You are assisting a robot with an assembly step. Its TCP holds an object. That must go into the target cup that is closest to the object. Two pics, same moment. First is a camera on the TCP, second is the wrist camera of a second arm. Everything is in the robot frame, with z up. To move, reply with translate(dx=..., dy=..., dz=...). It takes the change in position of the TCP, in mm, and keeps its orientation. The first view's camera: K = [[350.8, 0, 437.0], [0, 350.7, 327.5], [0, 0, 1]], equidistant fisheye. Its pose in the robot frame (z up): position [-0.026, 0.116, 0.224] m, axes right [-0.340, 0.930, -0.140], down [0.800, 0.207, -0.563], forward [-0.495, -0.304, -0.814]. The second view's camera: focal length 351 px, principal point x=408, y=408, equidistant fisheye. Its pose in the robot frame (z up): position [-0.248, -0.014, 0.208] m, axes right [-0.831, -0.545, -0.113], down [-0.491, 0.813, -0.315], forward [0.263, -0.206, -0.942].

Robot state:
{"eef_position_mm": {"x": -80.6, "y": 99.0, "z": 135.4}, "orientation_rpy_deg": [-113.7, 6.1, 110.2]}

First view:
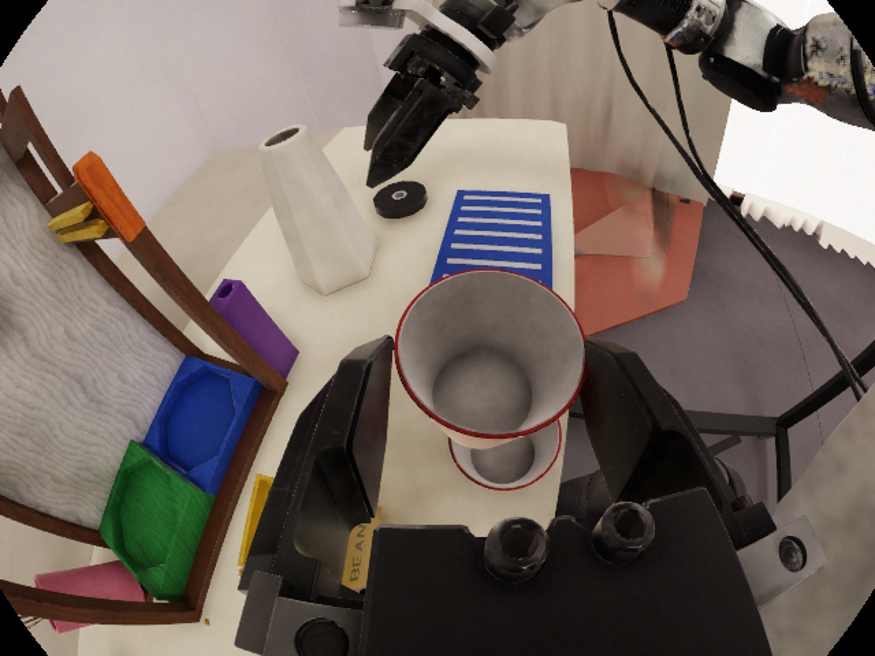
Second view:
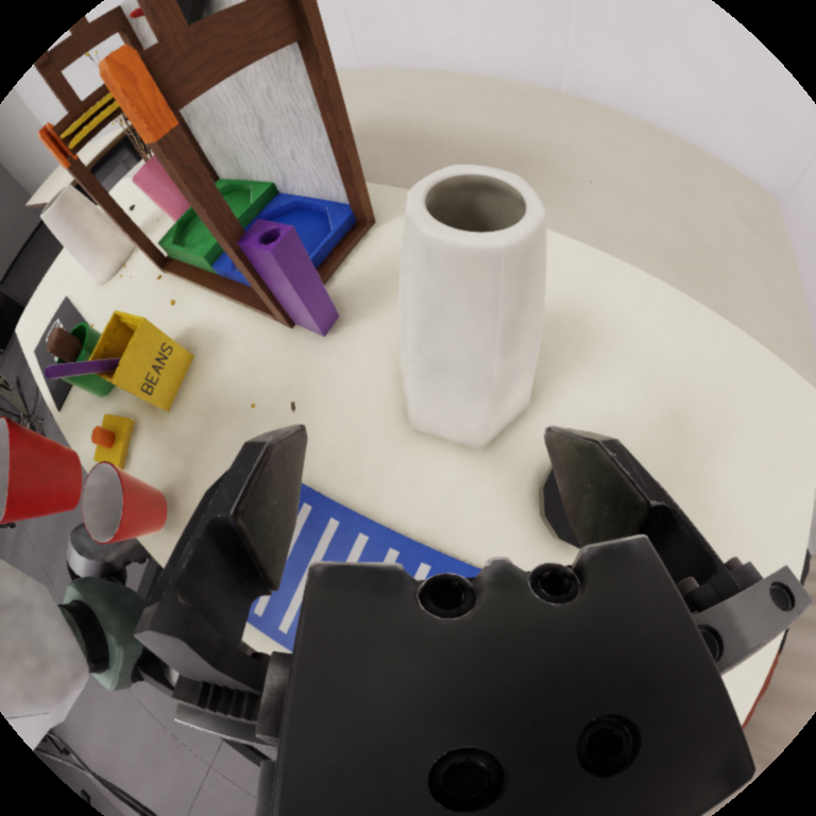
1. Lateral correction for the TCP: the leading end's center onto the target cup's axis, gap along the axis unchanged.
translate(dx=-0.5, dy=11.3, dz=0.0)
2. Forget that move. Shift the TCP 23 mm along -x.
translate(dx=-23.0, dy=0.0, dz=0.0)
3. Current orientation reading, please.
[-113.7, 6.1, 110.2]
